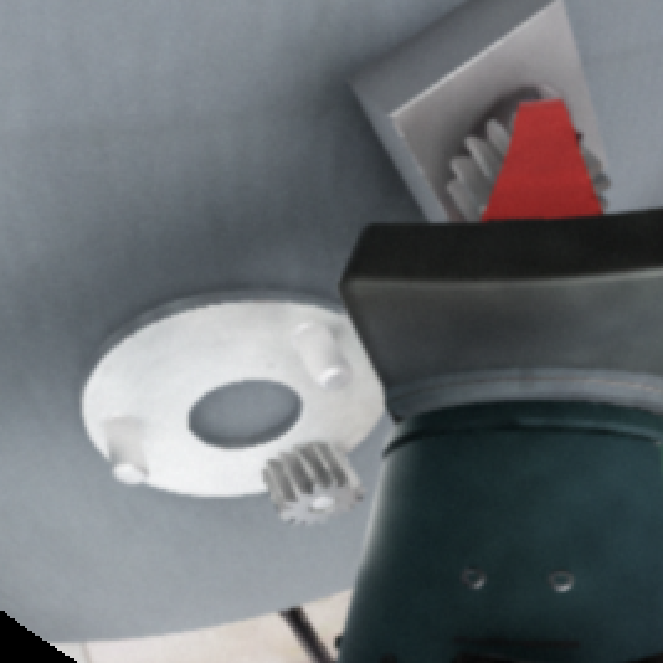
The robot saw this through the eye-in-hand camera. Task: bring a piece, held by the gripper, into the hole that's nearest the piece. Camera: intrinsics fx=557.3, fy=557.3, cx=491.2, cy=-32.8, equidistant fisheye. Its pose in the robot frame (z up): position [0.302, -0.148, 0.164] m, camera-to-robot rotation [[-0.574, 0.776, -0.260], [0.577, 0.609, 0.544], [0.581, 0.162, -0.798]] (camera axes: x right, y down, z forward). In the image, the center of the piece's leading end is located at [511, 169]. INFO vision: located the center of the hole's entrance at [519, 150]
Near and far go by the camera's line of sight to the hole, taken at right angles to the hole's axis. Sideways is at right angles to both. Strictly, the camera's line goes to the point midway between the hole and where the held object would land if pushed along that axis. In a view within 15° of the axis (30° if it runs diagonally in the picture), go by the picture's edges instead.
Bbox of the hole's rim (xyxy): [461, 86, 570, 209]
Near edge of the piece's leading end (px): [466, 137]
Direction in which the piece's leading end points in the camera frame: [-0.36, -0.22, 0.91]
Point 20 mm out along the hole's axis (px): [558, 175]
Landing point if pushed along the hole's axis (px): [493, 156]
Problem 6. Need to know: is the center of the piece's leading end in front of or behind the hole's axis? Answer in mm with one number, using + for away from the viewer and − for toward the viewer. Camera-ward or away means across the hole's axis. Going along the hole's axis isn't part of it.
-9
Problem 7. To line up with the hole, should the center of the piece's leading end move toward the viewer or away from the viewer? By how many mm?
Away, 9 mm
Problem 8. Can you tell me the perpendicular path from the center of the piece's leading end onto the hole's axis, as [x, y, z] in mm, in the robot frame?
[-6.8, 8.6, 0.0]
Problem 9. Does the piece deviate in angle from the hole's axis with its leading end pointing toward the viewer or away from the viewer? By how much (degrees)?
Away, 9°
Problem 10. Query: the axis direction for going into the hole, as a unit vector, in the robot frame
[0.00, 0.00, -1.00]
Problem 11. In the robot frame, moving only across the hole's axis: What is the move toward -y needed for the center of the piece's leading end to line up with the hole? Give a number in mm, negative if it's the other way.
-9
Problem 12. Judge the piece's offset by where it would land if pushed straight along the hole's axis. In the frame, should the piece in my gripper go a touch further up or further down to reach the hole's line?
up
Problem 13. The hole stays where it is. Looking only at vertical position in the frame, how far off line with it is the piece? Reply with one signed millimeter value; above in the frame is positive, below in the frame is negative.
-7 mm
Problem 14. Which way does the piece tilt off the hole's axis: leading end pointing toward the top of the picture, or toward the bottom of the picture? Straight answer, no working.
Up
